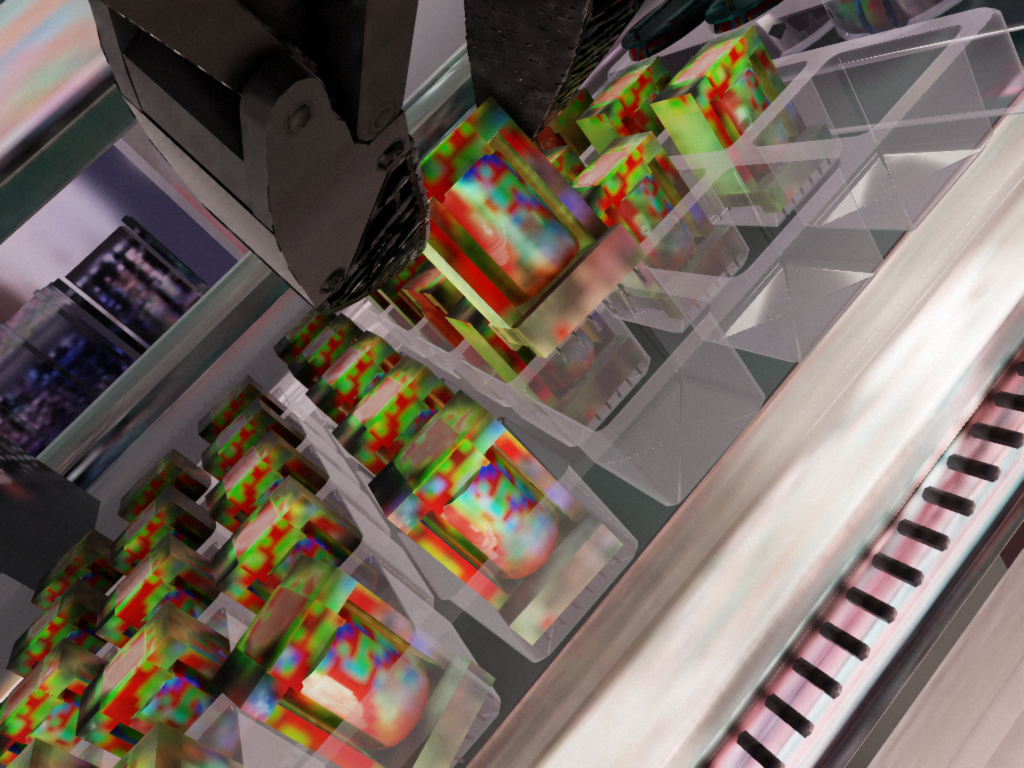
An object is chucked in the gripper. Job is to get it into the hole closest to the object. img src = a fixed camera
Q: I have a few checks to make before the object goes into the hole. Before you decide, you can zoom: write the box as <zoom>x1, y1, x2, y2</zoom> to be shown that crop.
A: <zoom>320, 60, 760, 500</zoom>
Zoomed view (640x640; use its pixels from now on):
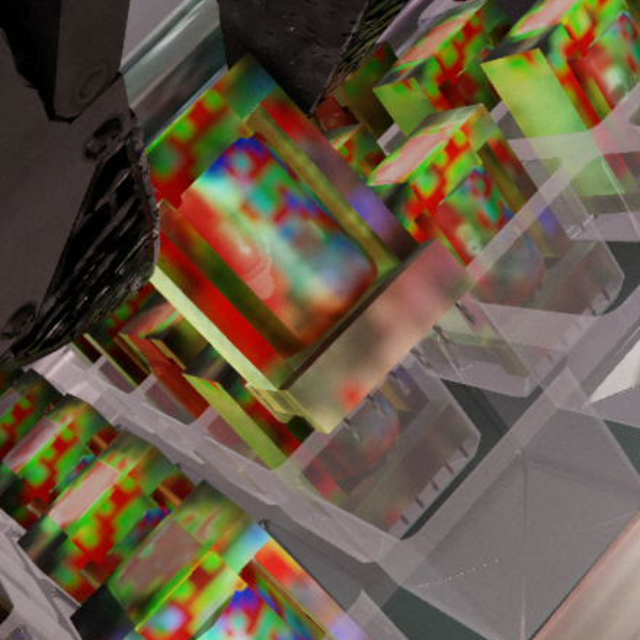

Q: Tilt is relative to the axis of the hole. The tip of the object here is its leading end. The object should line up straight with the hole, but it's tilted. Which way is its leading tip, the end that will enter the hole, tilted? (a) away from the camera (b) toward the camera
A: b

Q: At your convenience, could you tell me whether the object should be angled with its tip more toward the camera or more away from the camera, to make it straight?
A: Away

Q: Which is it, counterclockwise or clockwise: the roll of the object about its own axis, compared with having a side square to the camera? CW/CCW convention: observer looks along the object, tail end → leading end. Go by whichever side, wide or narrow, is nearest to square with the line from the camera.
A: counterclockwise

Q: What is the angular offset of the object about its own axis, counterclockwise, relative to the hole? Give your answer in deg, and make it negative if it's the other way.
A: -4

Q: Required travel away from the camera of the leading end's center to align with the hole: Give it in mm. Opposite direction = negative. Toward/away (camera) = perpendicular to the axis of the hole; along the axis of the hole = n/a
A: 0.0
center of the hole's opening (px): (421, 424)
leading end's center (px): (388, 379)
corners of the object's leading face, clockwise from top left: (410, 328), (478, 321), (361, 442), (311, 429)
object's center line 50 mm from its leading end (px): (174, 150)
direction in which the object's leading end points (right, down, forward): [0.69, 0.69, 0.22]
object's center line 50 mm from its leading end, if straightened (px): (193, 139)
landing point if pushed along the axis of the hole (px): (423, 422)
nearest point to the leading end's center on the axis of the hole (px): (386, 381)
